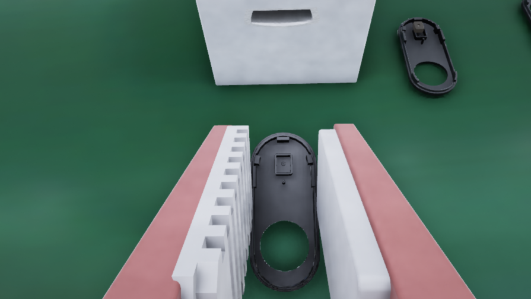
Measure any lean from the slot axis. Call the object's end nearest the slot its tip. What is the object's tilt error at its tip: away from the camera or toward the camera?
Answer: The tip is off by 18° toward the camera.

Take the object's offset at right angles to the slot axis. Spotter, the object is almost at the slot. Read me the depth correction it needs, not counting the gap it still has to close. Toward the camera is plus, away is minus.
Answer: +3.3 mm
